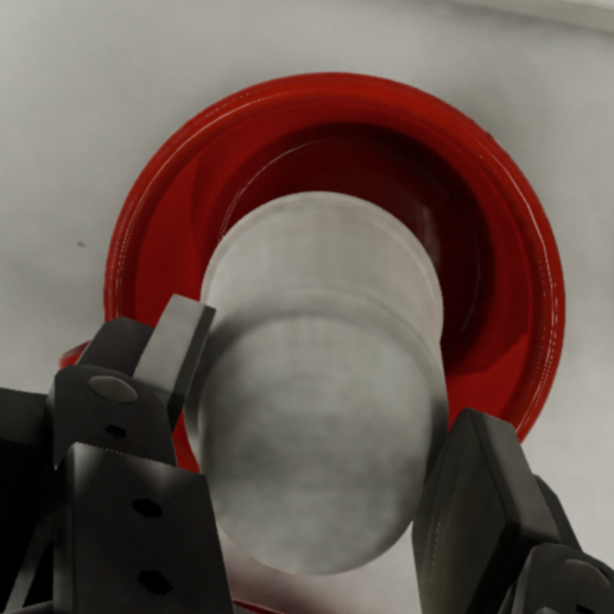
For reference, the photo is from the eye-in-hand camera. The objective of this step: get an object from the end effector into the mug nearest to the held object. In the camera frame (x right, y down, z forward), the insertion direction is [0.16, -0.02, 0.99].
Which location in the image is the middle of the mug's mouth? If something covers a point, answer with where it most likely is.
(327, 303)
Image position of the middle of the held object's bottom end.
(320, 308)
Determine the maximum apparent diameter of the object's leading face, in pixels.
241
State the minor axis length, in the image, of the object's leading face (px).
229
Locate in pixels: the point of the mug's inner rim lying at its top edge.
(327, 93)
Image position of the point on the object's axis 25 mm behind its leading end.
(317, 357)
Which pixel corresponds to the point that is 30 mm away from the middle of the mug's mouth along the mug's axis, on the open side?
(315, 328)
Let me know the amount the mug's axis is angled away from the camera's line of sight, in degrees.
9
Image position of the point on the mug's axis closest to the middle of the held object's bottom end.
(323, 310)
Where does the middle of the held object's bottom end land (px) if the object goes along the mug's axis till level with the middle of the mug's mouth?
(324, 301)
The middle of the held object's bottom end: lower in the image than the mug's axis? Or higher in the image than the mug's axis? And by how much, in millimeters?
0.5 mm higher
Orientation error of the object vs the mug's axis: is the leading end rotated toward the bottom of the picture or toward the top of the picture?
Up
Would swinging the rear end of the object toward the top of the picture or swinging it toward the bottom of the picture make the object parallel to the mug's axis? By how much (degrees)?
11° up
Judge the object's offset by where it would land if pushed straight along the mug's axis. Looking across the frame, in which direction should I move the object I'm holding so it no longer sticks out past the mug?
To the right.
